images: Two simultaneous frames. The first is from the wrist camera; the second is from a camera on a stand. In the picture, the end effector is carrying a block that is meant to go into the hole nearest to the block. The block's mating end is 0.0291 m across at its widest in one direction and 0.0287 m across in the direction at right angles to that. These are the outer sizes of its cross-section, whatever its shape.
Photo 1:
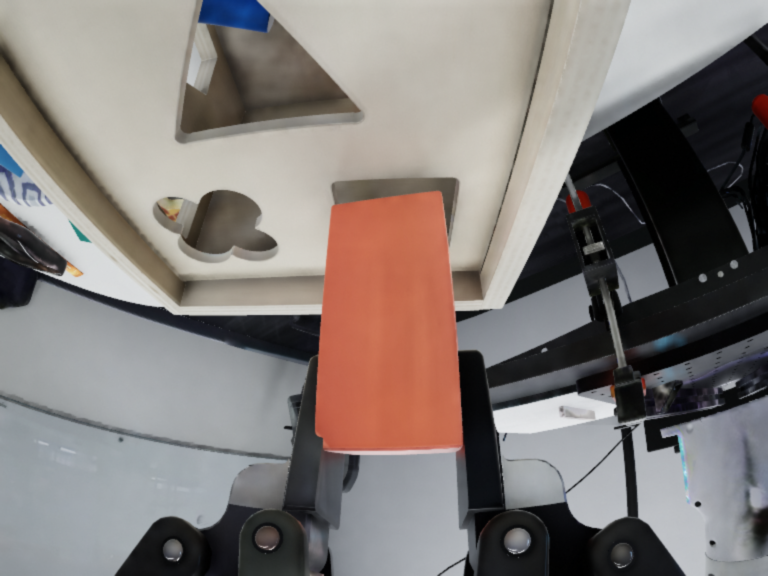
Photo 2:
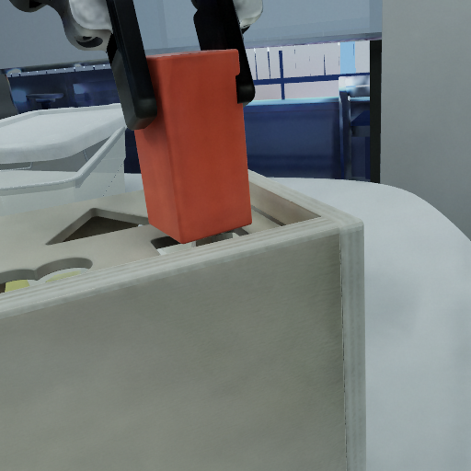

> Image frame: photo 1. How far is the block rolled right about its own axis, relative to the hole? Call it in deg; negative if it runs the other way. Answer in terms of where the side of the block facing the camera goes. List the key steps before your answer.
Across its leading end, its midline runs from (346, 234) to (445, 221)
Matched to the hole, that would run from (344, 230) to (445, 226)
So it's rolled about 9° left
Final answer: -9
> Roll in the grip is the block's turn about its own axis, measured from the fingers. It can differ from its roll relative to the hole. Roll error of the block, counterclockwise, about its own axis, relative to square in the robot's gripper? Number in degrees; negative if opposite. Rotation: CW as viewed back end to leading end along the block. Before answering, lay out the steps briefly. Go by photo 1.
Across its leading end, its midline runs from (346, 234) to (445, 221)
Square in the fingers, that would run from (345, 231) to (445, 225)
So it's rolled about 7° counterclockwise
Final answer: 7
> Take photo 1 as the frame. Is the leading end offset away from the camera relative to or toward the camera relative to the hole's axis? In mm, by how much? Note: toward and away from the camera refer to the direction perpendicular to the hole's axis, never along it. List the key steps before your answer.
Photo 1: leading end at (395, 228), hole at (396, 219)
Photo 2: leading end at (199, 224), hole at (206, 243)
Let g be the gap along the axis, d the offset away from photo 1's camera, and s the offset to the right in photo 1
s ≈ -0.5 mm
In photo 1 it looks 2.5 mm out along the axis: 0.79 g + 0.62 d = 2.5
In photo 2 it looks 7.4 mm out along the axis: 0.93 g - 0.34 d + 0.1 s = 7.4
Solving: g = 6.5 mm, d = -4.2 mm
Final answer: toward, 4.2 mm
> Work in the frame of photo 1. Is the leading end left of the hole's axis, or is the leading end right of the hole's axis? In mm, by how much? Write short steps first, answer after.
Leading end at (395, 228), hole at (396, 219)
Gap along the axis ≈ 6.5 mm
Pushed straight in, it lands at (394, 210)
Its miss has a component of 1.8 px left
Scale that way ≈ 3.37 px/mm
Offset = 1.8 / 3.37 = 0.5 mm
Final answer: left, 0.5 mm
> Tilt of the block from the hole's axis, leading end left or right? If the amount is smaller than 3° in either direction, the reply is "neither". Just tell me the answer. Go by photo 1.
neither
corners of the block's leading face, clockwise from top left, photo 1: (330, 203), (441, 187), (449, 249), (359, 259)
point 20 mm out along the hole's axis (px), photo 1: (397, 276)
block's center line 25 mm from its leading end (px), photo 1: (397, 309)
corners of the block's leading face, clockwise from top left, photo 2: (148, 224), (213, 207), (253, 224), (182, 245)
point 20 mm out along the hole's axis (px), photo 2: (200, 191)
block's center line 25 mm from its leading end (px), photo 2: (191, 158)
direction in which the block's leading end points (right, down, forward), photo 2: [0.08, 0.93, 0.36]
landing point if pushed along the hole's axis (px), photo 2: (201, 240)
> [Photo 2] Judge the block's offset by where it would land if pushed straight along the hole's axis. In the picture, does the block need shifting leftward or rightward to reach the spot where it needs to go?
It needs shifting rightward.
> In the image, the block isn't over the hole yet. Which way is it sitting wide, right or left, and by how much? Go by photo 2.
Left, 1.7 mm
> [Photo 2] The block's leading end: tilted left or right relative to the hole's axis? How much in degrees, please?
left, 1°
